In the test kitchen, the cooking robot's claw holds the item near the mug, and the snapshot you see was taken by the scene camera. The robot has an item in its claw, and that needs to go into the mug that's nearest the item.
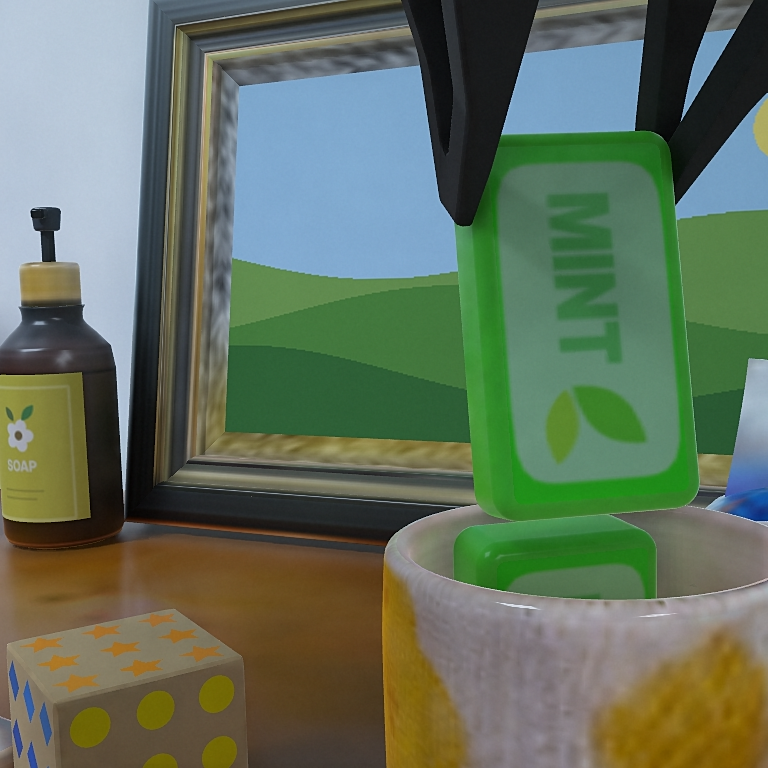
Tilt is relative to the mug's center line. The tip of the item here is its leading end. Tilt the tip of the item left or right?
Left
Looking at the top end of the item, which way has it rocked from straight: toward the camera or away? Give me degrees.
Away from the camera, 9°
